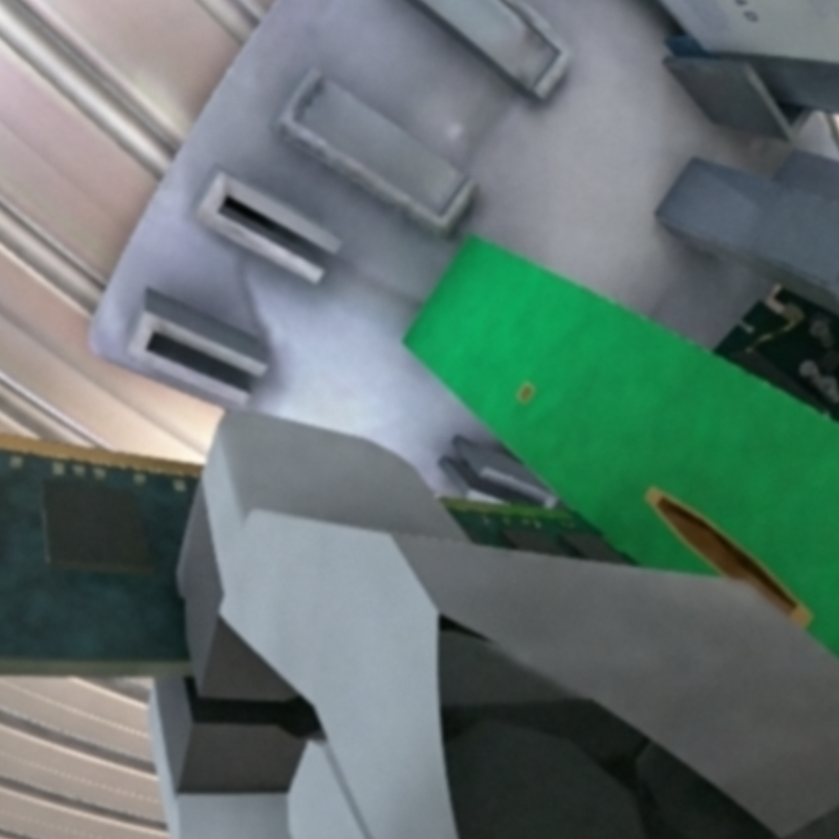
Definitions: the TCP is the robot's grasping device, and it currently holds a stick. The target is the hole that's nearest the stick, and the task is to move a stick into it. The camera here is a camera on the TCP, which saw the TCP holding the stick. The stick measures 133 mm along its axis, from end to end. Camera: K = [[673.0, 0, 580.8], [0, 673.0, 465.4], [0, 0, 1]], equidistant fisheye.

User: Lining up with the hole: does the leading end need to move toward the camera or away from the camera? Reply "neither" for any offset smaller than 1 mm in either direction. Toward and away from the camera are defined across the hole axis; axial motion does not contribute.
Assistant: Toward
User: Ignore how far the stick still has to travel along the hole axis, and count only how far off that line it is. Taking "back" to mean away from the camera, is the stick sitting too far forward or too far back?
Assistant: too far back
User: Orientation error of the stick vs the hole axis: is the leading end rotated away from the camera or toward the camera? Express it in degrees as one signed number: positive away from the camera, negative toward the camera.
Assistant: 6
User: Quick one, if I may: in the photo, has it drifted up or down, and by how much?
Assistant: Down, 7.0 mm
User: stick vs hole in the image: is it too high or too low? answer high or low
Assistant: low
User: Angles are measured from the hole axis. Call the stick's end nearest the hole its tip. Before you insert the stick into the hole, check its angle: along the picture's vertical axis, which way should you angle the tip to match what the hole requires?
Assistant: Down
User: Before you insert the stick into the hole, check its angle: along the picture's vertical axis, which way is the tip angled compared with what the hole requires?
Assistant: Up
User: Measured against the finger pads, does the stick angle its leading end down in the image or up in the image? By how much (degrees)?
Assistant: 0°
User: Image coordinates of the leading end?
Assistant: (633, 563)
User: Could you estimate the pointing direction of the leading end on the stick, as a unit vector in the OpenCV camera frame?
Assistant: [0.61, 0.12, 0.78]
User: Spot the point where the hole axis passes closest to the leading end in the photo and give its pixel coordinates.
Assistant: (712, 548)
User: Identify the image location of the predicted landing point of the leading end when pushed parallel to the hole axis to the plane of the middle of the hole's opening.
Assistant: (643, 567)
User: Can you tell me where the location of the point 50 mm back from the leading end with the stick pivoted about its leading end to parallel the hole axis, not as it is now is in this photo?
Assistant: (382, 471)
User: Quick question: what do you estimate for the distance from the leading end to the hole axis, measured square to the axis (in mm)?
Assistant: 14.8 mm
